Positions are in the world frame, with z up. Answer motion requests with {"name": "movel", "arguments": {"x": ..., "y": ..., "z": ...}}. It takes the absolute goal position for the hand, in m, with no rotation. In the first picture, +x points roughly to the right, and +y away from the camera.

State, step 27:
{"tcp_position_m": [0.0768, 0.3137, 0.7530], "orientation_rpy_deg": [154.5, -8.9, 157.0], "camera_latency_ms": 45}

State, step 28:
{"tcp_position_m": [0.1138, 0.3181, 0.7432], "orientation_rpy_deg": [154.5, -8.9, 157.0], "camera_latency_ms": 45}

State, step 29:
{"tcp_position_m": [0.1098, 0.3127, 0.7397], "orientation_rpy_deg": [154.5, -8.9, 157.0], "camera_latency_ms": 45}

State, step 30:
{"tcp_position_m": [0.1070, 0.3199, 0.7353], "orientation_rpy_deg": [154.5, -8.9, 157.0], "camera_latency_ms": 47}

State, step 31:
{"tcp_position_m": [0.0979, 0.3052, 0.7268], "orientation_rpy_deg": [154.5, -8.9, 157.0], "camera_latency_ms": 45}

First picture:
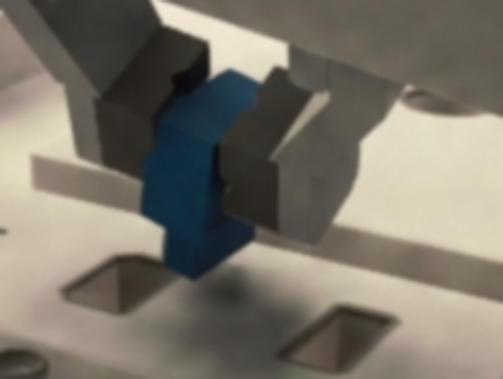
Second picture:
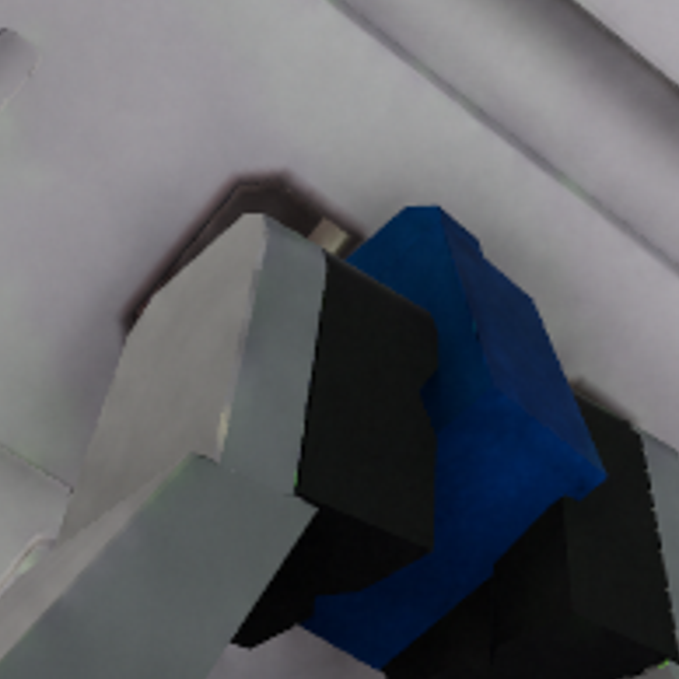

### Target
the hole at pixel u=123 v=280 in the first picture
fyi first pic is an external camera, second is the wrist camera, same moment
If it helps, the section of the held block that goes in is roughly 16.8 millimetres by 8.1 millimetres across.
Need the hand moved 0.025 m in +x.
{"name": "movel", "arguments": {"x": 0.1229, "y": 0.3052, "z": 0.7268}}
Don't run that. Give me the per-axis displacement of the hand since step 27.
[0.0211, -0.0085, -0.0262]
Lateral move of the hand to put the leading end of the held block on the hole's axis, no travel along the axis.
{"name": "movel", "arguments": {"x": 0.0855, "y": 0.3001, "z": 0.7268}}
